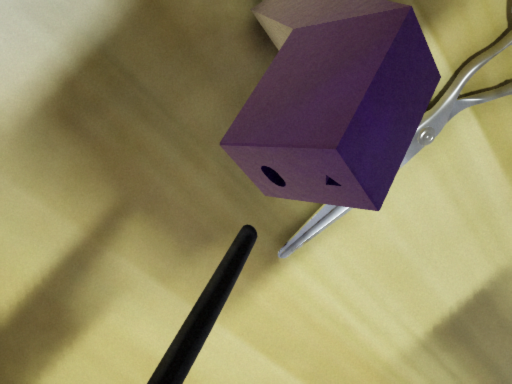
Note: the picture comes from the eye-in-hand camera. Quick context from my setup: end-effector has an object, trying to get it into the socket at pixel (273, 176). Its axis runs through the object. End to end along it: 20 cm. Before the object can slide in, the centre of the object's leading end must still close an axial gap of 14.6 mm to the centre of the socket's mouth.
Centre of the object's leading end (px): (252, 227)
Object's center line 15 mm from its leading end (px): (215, 294)
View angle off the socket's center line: 66 degrees
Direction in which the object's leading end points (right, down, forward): [0.47, -0.81, 0.36]
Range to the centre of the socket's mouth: 10.6 cm
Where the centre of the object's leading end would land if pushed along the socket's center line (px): (285, 169)
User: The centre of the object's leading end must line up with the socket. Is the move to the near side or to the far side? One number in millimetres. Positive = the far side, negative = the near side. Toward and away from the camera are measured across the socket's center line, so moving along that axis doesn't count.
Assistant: 6.4
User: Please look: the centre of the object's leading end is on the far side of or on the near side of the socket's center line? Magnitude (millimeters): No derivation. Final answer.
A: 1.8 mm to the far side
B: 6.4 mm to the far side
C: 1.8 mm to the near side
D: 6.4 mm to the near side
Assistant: D
